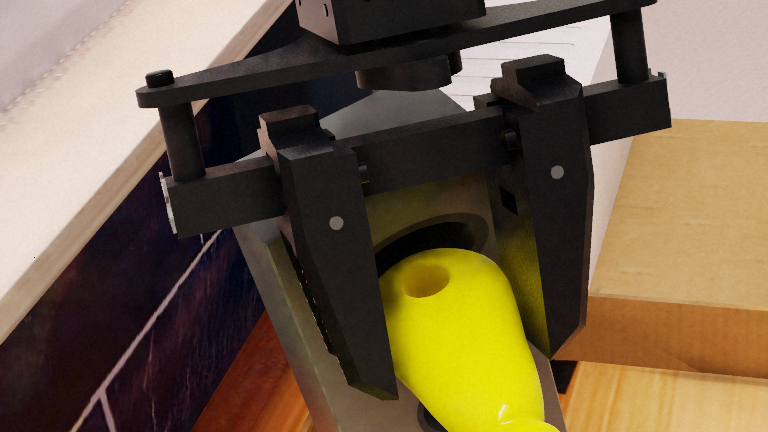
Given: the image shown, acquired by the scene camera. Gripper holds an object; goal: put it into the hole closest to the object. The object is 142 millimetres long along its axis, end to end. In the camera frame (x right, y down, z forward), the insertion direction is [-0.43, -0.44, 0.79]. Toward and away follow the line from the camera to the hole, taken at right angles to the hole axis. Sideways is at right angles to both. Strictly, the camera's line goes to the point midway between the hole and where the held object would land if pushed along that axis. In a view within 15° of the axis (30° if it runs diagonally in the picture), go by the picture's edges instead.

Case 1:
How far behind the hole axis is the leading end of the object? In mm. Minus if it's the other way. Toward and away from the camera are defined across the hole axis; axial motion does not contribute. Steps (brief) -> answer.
Leading end at [412, 263], hole at [410, 266]
Gap along the axis ≈ 1.6 mm
Pushed straight in, it lands at [409, 260]
Its miss has a component of 5.5 px toward the viewer
Scale that way ≈ 3.49 px/mm
Offset = 5.5 / 3.49 = 1.6 mm
=> -1.6
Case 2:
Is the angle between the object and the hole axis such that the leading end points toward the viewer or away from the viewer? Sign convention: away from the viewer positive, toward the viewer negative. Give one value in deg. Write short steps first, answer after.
Leading end at [412, 263]
30 mm back along its center line: [465, 360]
If it were straight, that would be at [478, 333]
The difference has a component of 13.1 px away from the viewer
At about 3.57 px/mm, that's 13.1 / 3.57 = 3.7 mm
Its rear end leans asin(3.7 / 30) = 7° that way, so its leading end points toward the viewer
=> -7
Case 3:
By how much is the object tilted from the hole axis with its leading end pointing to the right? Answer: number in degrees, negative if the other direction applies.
+11
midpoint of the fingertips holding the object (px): [458, 360]
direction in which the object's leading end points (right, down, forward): [-0.35, -0.63, 0.70]
